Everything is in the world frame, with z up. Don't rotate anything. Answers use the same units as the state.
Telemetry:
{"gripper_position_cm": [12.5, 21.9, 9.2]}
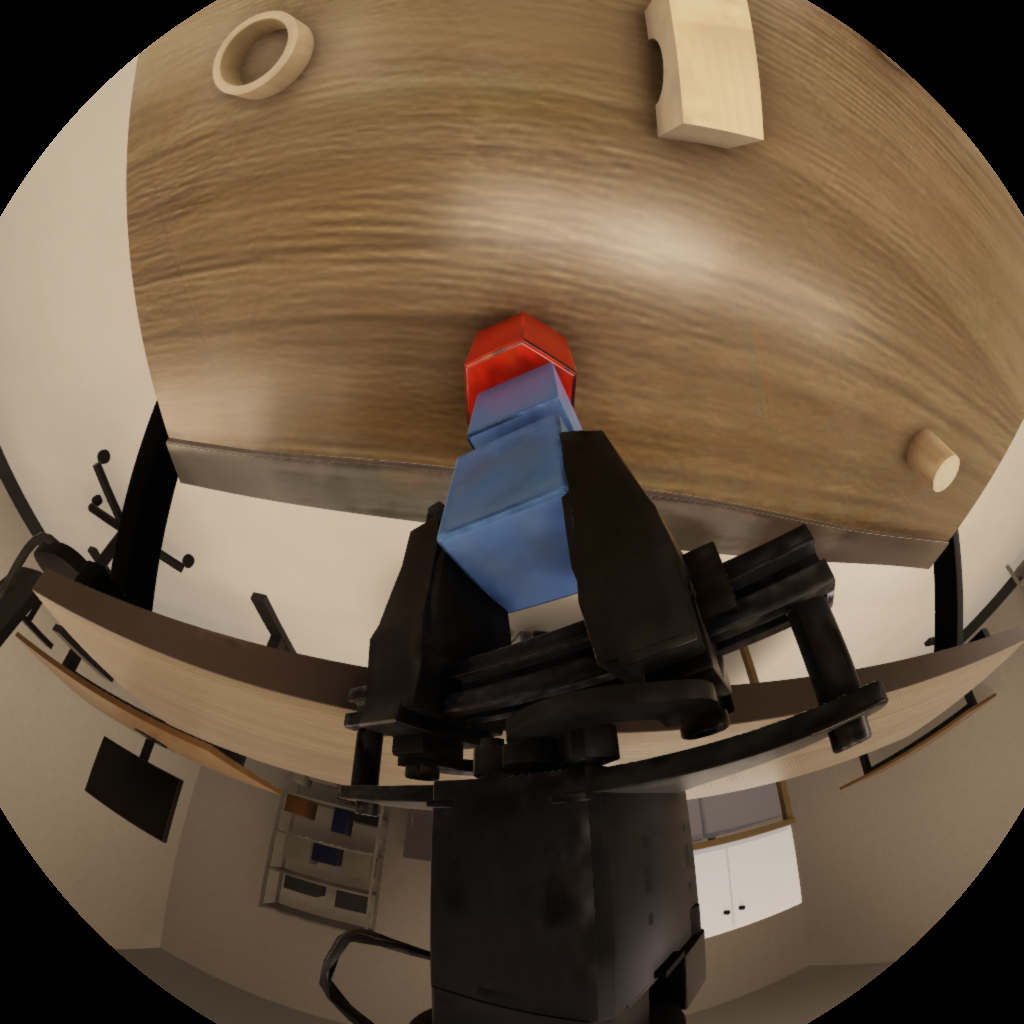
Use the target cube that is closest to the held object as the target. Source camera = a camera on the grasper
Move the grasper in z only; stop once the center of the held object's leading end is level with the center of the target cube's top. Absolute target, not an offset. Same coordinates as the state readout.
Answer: [12.5, 21.9, 8.3]
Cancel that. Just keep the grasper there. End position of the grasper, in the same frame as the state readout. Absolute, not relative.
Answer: [12.5, 21.9, 9.2]
